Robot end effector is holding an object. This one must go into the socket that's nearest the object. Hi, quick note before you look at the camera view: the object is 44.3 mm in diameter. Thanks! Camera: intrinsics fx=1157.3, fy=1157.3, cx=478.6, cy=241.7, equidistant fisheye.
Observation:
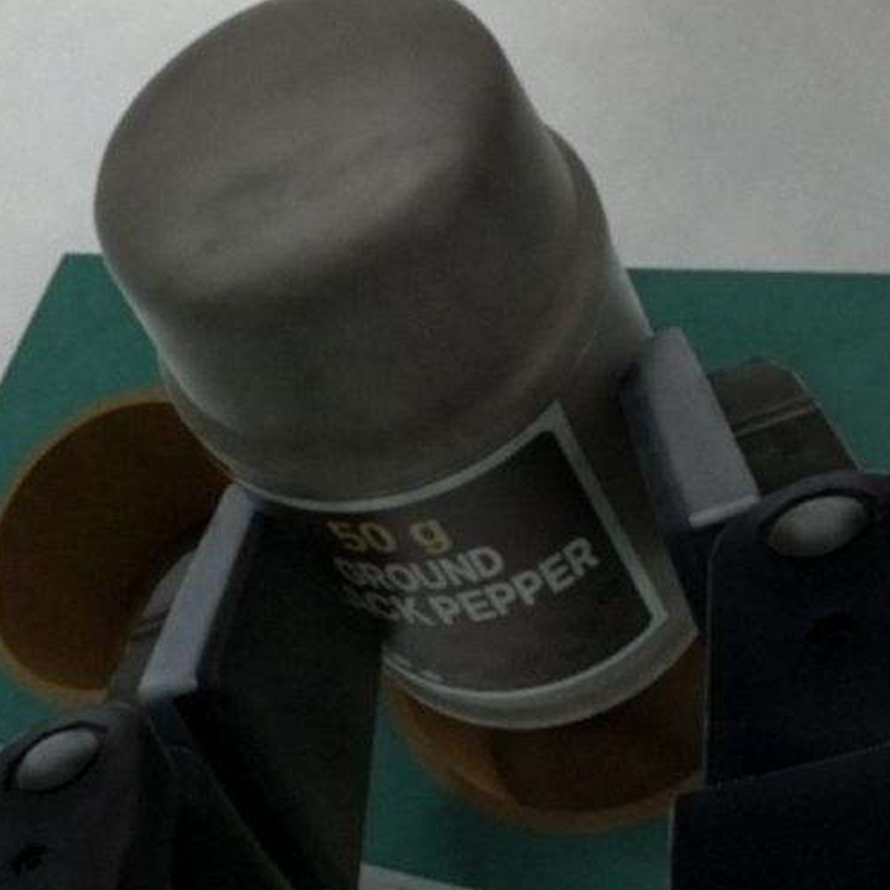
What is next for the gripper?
Tilt the object's tail end 2° toward the bottom of the picture, pivoting on its leading end. Shift the object 3.5 mm toward the bottom of the picture. Then push it straight in.
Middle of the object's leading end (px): (536, 544)
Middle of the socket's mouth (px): (583, 618)
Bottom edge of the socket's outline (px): (590, 811)
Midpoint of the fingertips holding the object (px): (489, 509)
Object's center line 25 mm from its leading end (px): (470, 434)
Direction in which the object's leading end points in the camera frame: [0.29, 0.63, 0.72]
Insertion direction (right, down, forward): [0.30, 0.60, 0.74]
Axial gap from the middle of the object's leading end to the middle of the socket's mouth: 16.5 mm
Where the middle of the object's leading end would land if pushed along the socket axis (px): (570, 594)
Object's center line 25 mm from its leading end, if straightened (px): (467, 443)
